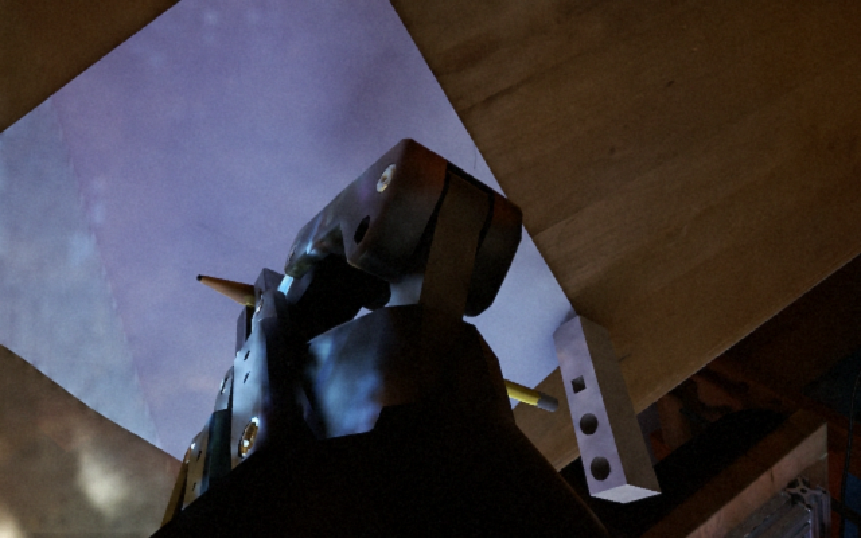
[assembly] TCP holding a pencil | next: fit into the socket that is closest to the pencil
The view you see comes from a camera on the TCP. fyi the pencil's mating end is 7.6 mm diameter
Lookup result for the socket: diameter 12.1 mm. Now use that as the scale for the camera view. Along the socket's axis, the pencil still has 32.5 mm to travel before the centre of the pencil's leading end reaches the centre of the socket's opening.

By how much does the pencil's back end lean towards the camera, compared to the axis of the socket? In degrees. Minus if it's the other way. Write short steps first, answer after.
If it were straight, the pencil would be seen about 42° from end-on
It's seen about 41° from end-on
Its back end leans 42 - 41 = 1° towards the camera, so its leading end points away from the camera
Answer: 1

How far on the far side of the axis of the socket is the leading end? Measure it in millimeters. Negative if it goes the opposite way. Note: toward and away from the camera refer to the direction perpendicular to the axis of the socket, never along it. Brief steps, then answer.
Leading end at (553, 404), socket at (588, 423)
Gap along the axis ≈ 32.5 mm
Pushed straight in, it lands at (593, 418)
Its miss has a component of 3.6 px towards the camera
Scale that way ≈ 1.56 px/mm
Offset = 3.6 / 1.56 = 2.3 mm
Answer: -2.3
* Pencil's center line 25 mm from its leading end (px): (519, 392)
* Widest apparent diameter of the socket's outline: 22 px
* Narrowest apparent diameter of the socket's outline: 18 px
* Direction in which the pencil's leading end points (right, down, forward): [0.79, 0.38, 0.49]
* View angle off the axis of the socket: 38 degrees
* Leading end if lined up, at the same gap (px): (548, 410)
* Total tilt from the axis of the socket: 1 degree
